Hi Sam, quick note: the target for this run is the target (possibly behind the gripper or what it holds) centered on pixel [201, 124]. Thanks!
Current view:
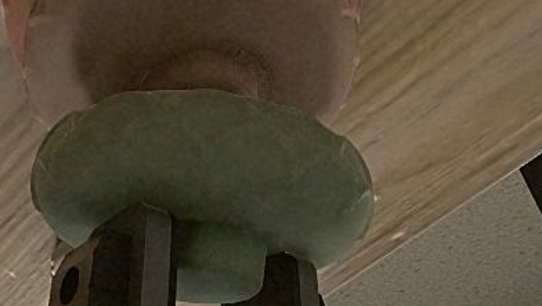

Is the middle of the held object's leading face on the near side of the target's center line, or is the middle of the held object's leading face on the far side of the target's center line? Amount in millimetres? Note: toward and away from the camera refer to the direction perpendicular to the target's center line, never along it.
0 mm
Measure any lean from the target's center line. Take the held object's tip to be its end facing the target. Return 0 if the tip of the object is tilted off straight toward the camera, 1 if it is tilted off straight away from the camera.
0
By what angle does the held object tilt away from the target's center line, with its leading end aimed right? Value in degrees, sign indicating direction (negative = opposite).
12
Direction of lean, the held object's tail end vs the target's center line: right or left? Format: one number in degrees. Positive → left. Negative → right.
12
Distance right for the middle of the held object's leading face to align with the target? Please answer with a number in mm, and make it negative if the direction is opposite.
0
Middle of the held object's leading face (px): [206, 162]
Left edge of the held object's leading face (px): [56, 155]
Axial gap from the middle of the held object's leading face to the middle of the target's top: 11 mm
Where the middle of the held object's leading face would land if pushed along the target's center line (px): [201, 124]
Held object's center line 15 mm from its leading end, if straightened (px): [214, 221]
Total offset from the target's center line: 0 mm
